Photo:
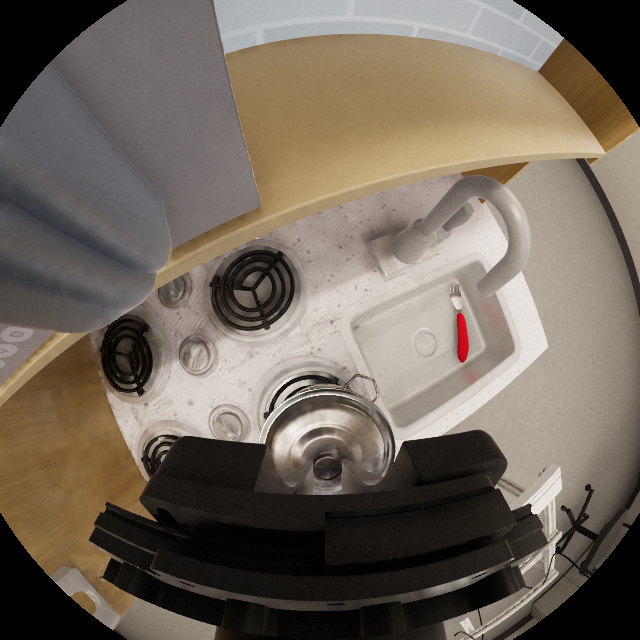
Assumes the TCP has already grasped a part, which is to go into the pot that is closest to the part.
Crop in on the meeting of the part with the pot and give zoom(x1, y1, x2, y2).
zoom(210, 320, 450, 560)
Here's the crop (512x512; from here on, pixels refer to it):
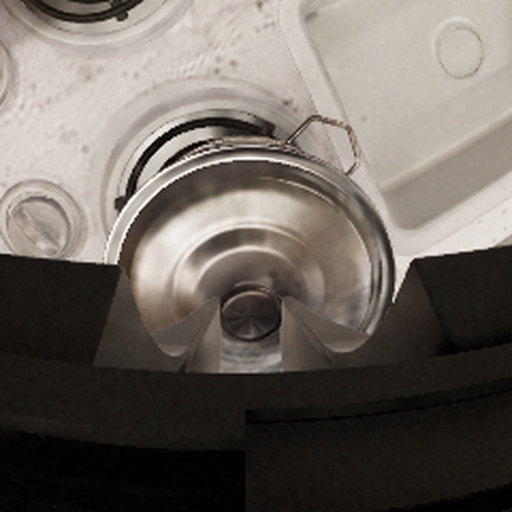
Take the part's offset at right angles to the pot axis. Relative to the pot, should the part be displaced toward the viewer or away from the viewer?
Away from the viewer
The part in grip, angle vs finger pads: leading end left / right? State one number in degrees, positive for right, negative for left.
0
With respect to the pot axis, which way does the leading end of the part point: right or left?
right
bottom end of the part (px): [249, 286]
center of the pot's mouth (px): [245, 236]
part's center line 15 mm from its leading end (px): [250, 306]
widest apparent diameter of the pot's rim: 197 px
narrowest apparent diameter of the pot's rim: 180 px
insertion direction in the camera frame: [-0.06, 0.12, 0.99]
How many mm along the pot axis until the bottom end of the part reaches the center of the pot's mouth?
Can't tell exactly from this far: about 85 to 114 mm. A closer look would settle it.
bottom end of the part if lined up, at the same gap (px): [268, 326]
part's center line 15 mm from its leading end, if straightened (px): [254, 306]
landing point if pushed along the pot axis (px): [232, 207]
